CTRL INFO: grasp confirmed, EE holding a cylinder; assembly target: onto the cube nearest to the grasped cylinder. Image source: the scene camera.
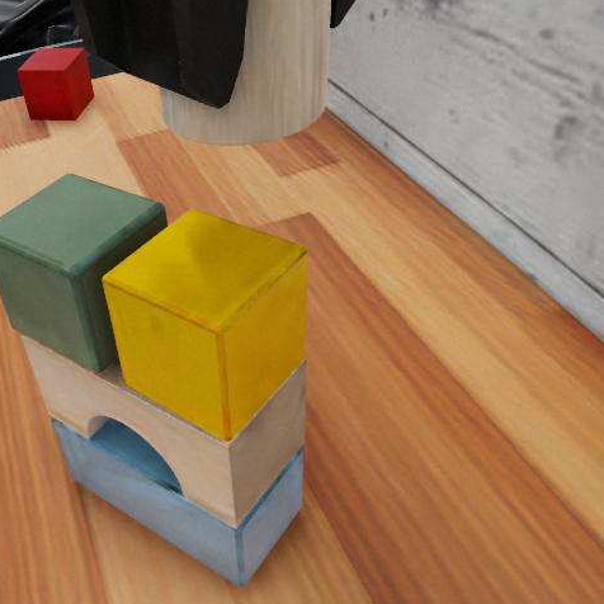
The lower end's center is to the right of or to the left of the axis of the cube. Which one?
right
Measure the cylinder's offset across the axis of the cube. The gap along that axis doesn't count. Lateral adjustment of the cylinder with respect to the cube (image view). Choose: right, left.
Left
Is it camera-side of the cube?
No.
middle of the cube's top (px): (203, 260)
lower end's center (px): (242, 107)
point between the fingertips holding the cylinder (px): (234, 41)
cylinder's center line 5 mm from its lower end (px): (241, 79)
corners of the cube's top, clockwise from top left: (97, 277), (191, 204), (310, 244), (219, 332)
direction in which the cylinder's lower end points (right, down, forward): [0.12, 0.73, 0.67]
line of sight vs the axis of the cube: 53°
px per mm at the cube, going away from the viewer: 3.3
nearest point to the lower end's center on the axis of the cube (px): (192, 151)
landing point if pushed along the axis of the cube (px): (247, 214)
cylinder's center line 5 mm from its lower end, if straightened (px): (241, 79)
